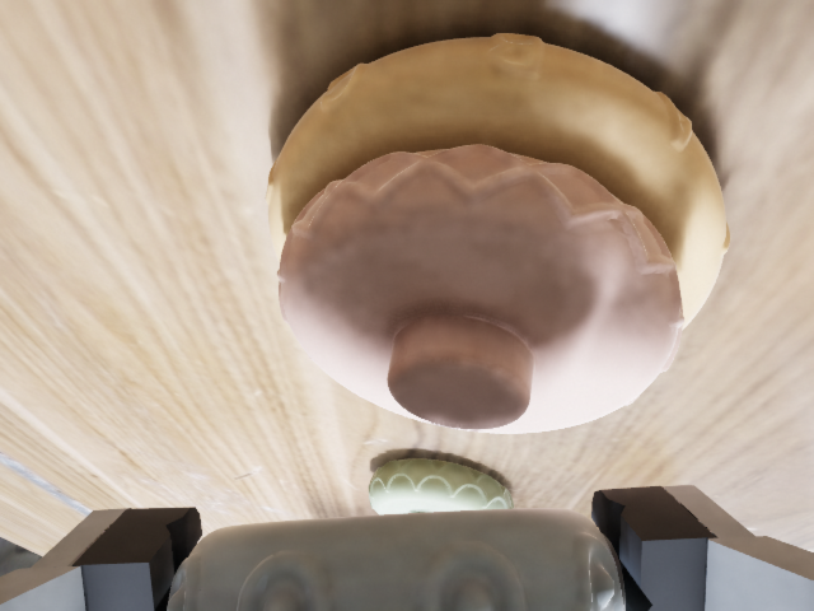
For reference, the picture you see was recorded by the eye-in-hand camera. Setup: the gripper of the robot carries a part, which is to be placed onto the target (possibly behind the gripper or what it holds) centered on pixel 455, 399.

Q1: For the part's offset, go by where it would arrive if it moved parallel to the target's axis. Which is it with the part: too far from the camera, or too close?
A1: Too close to the camera, 3 mm.
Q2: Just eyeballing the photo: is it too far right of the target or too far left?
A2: It's too far left.
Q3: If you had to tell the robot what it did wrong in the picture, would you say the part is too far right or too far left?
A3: I'd say it's too far left.
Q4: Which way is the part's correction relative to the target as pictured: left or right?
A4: Right
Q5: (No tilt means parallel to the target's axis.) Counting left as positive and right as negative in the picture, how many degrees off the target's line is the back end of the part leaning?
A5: -14°
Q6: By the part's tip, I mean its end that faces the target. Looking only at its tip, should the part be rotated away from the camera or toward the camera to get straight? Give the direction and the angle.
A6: Away from the camera, 15°
